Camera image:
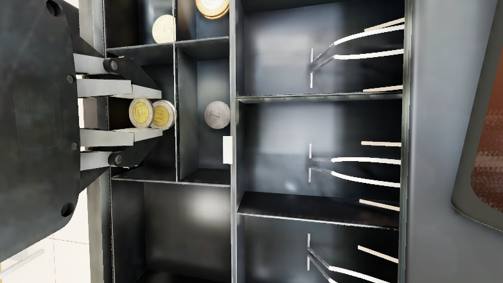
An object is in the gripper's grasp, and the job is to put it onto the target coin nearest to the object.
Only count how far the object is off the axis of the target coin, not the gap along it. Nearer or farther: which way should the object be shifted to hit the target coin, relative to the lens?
Nearer
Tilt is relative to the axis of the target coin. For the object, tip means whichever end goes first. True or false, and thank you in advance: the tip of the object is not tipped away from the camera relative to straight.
True
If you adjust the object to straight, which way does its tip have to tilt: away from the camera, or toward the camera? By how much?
Away from the camera, 10 degrees
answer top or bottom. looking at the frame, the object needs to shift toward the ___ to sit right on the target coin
bottom
